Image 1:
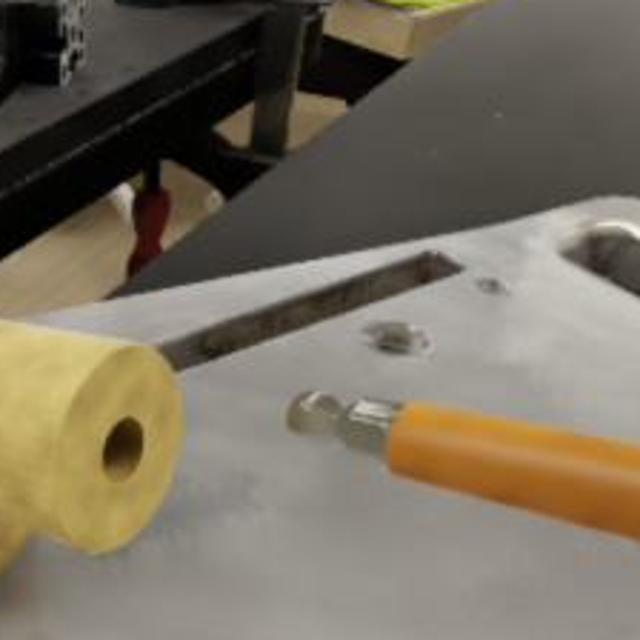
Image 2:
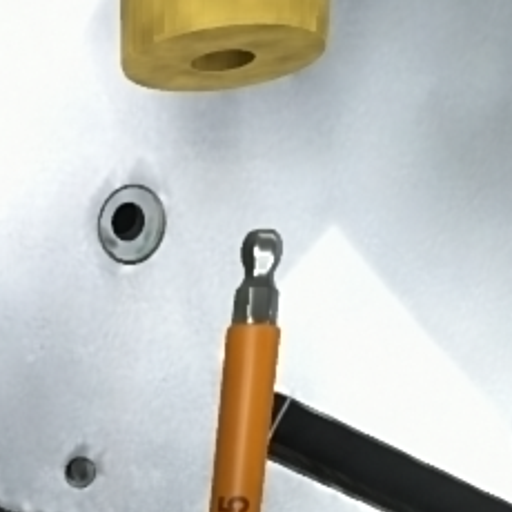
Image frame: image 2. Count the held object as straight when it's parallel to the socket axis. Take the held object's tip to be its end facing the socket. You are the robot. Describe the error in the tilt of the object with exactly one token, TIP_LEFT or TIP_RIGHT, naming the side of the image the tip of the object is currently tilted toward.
TIP_RIGHT
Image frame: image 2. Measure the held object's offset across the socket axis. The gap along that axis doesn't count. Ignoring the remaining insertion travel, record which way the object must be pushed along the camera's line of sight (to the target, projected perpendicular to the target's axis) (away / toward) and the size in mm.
Away, 7 mm
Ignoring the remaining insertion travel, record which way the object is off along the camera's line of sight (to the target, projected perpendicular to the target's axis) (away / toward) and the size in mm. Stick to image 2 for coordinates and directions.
Toward, 7 mm
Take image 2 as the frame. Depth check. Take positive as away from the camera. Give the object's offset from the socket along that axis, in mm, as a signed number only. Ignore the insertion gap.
-7
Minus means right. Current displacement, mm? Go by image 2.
-6 mm
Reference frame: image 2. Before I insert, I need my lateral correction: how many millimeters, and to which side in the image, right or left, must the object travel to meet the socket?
6 mm, left
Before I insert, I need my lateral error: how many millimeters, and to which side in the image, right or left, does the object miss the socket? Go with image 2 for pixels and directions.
6 mm, right
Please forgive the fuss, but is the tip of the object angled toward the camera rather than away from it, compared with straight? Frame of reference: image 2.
No
